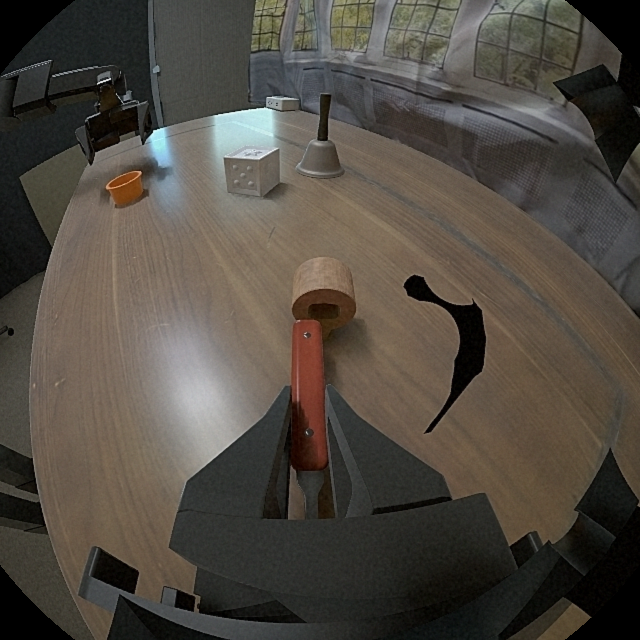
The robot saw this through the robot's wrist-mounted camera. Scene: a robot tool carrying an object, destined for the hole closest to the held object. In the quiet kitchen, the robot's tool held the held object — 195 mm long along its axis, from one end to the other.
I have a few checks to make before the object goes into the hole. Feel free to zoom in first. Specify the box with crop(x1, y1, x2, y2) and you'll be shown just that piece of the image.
crop(220, 280, 370, 430)
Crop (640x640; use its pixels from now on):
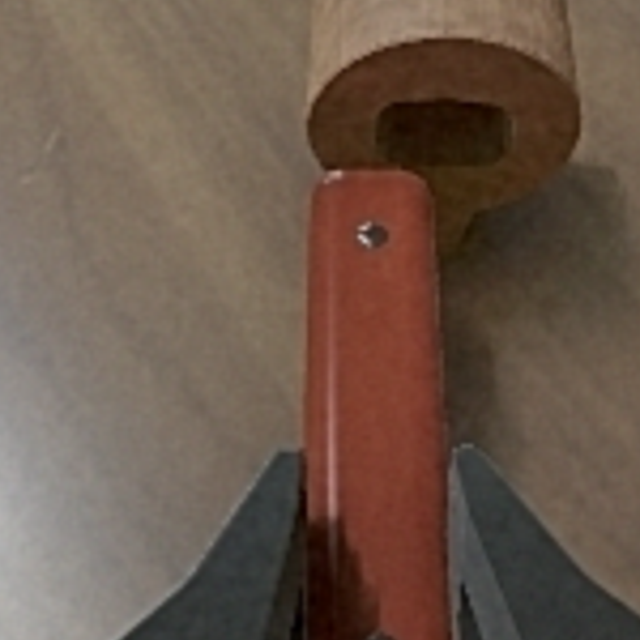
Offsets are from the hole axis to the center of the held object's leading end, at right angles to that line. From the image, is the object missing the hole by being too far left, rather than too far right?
Yes
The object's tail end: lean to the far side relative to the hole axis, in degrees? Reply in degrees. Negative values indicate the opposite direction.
-3
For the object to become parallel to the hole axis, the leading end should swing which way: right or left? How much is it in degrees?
Right, 1°
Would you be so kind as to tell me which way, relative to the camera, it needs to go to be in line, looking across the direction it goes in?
Toward the camera
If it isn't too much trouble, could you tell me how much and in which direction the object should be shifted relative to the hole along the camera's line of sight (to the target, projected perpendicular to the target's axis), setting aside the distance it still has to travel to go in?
3.2 mm toward the camera
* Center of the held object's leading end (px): [370, 183]
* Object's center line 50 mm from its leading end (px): [374, 504]
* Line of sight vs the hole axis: 50°
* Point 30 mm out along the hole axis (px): [450, 312]
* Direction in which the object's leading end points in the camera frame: [-0.04, -0.75, 0.67]
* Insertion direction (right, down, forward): [-0.02, -0.78, 0.62]
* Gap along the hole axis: 6.4 mm
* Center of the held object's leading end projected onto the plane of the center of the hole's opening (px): [371, 148]
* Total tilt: 3°
